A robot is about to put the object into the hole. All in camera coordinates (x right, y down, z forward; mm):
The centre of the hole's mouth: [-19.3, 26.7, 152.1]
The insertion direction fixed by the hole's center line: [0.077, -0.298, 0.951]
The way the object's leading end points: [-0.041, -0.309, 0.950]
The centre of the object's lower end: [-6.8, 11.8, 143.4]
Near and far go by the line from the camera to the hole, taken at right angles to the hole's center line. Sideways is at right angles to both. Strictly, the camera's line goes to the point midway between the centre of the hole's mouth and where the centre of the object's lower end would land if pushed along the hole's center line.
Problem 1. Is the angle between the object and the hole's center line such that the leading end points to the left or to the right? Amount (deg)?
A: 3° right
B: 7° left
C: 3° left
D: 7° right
B
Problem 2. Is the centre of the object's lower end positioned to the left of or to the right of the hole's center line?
Right
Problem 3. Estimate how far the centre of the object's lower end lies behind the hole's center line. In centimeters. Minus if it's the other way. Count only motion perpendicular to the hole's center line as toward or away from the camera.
-2.02
